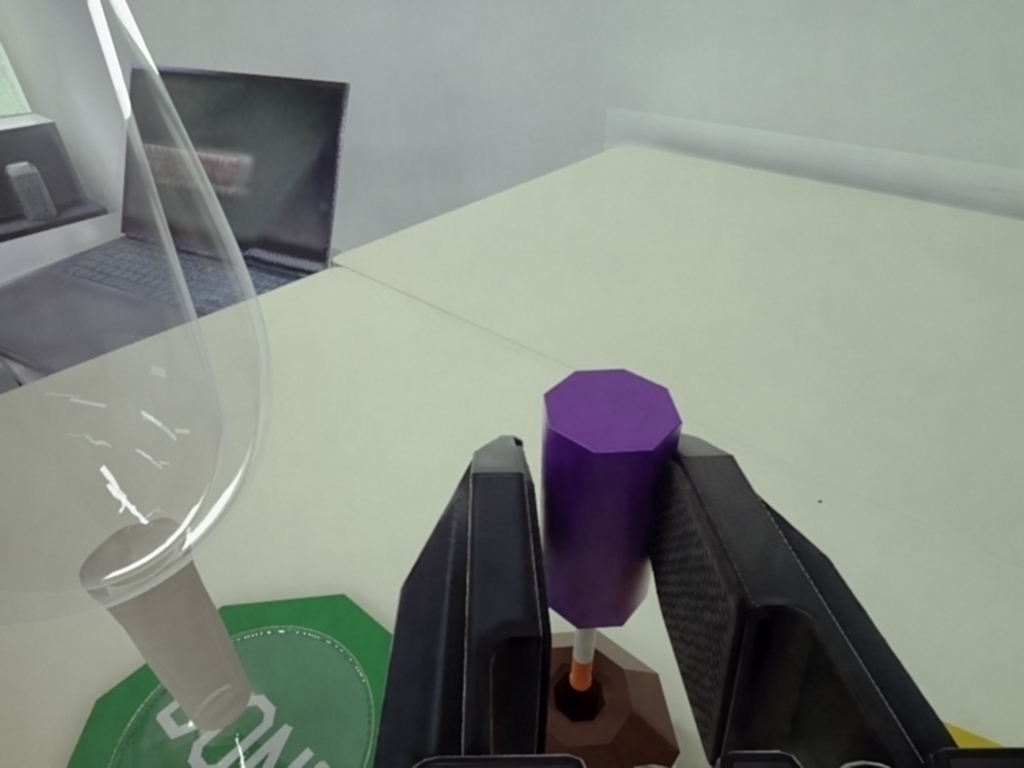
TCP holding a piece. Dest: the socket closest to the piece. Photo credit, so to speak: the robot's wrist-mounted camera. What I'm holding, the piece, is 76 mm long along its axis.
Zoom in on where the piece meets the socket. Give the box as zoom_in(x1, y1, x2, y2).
zoom_in(500, 560, 690, 750)
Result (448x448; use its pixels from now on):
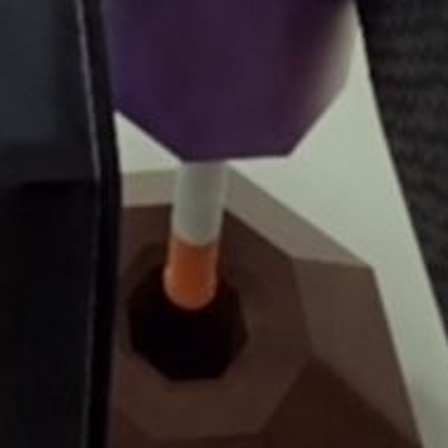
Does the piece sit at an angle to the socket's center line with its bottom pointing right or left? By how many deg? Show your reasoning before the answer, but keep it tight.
Bottom at x=188, y=293
30 mm back along its center line: x=210, y=98
If it were straight, that would be at x=210, y=93
The difference has a component of 0.2 px left
At about 13.06 px/mm, that's 0.2 / 13.06 = 0.0 mm
Its top leans asin(0.0 / 30) = 0° that way
Answer: 0 degrees
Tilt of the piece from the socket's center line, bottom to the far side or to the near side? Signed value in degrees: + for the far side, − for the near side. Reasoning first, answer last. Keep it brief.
If it were straight, the piece would be seen about 28° from end-on
It's seen about 27° from end-on
Its top leans 28 - 27 = 1° to the near side, so its bottom points to the far side
Answer: 1
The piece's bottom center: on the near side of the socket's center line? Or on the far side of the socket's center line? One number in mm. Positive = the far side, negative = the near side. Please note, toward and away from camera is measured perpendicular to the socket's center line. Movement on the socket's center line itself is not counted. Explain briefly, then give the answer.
Bottom at x=188, y=293, socket at x=187, y=312
Gap along the axis ≈ 7.1 mm
Pushed straight in, it lands at x=184, y=332
Its miss has a component of 20.4 px to the near side
Scale that way ≈ 10.61 px/mm
Offset = 20.4 / 10.61 = 1.9 mm
Answer: -1.9
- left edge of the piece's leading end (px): x=164, y=288
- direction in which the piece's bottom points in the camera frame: [0.01, 0.80, 0.60]
